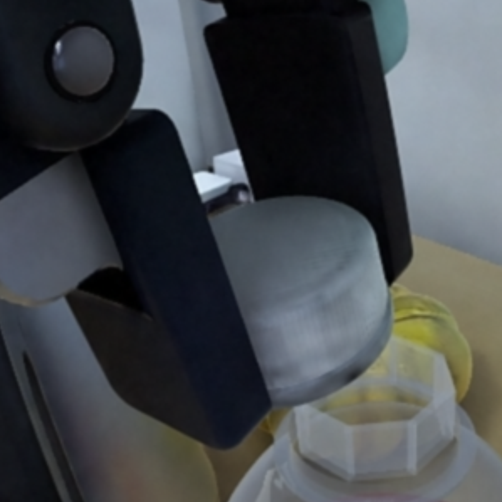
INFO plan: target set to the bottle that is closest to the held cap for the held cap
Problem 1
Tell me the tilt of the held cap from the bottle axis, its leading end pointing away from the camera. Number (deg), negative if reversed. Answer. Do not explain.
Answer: +8

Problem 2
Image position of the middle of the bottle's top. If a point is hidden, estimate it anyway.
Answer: (372, 379)

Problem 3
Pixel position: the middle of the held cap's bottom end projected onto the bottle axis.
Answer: (368, 315)

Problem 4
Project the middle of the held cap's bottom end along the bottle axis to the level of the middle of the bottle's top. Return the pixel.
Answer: (291, 392)

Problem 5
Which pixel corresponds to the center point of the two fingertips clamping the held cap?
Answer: (271, 329)

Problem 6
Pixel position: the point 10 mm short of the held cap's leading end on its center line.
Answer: (263, 266)

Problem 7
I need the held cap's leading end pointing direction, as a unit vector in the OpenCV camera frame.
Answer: [0.26, 0.71, 0.65]

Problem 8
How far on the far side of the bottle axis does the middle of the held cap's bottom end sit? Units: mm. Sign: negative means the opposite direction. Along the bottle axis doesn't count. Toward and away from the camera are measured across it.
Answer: -1

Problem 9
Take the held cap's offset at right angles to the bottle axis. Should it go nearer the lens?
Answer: No

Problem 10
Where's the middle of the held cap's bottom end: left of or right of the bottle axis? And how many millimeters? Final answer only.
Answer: Left, 11 mm

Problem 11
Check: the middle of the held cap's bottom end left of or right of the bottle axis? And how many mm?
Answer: Left, 11 mm

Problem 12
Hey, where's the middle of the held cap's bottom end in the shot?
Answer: (283, 329)

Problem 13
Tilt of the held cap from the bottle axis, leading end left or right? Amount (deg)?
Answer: Right, 6 degrees

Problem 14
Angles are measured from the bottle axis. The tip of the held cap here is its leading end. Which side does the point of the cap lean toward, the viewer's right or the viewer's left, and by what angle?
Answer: The viewer's right, 6°
